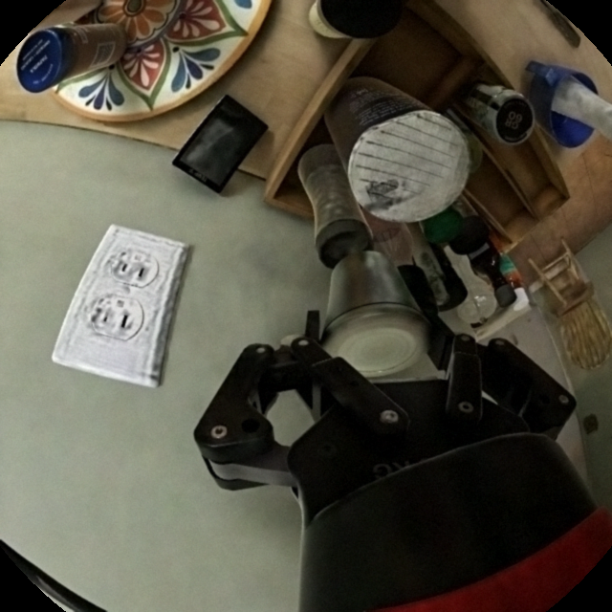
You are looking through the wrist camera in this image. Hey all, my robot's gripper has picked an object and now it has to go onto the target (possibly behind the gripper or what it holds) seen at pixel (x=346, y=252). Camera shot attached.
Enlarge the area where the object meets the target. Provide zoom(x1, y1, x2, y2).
zoom(260, 170, 510, 420)
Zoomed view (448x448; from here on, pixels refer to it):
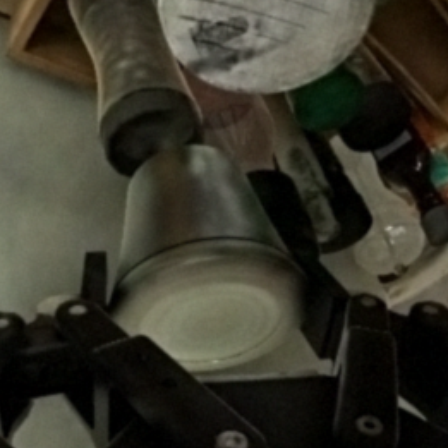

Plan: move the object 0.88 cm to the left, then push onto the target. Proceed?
Not yet. Swing the object's rear end 2° to the right and 10° further from the camera, pivoting on its leading end. Then make that move, and slide it straight on.

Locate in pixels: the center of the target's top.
(155, 147)

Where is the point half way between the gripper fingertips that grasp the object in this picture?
(196, 269)

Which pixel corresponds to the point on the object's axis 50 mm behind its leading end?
(206, 298)

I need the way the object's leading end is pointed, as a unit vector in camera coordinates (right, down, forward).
[0.03, -0.74, 0.68]

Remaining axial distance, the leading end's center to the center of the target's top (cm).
2.87 cm

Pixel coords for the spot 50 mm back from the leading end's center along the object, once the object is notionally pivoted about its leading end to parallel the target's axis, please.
(213, 309)

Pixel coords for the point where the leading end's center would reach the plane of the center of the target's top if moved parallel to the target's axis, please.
(175, 142)

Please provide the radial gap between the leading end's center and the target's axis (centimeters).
0.88 cm
